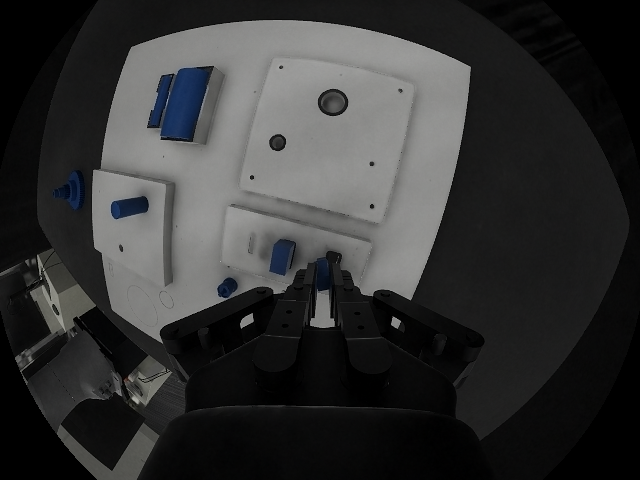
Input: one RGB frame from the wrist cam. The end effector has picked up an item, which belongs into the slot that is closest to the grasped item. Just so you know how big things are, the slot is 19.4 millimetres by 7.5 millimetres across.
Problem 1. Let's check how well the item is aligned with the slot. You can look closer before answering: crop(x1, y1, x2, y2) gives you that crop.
crop(250, 210, 350, 310)
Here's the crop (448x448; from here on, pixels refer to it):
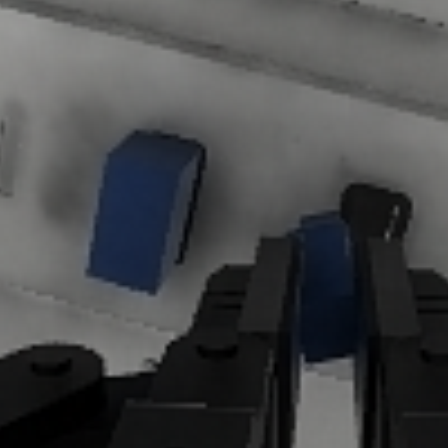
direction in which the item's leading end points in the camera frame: [0.02, -0.25, 0.97]
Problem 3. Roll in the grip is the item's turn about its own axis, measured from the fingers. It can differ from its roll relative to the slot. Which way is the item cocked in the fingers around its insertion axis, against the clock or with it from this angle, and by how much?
Against the clock, 14°
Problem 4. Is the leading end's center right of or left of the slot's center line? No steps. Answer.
left
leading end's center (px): (330, 262)
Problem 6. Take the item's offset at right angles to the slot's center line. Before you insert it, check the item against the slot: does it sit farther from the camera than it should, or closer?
Farther
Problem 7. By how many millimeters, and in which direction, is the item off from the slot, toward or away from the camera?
1.8 mm away from the camera
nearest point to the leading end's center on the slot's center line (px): (362, 258)
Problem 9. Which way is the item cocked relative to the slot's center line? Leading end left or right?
left
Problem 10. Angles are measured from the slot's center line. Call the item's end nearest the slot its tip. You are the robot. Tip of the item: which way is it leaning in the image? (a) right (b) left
b
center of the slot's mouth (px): (363, 252)
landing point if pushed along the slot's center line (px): (331, 256)
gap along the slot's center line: 2.8 mm
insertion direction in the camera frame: [0.10, -0.25, 0.96]
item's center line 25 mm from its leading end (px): (329, 326)
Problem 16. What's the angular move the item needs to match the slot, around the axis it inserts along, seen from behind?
27 degrees clockwise
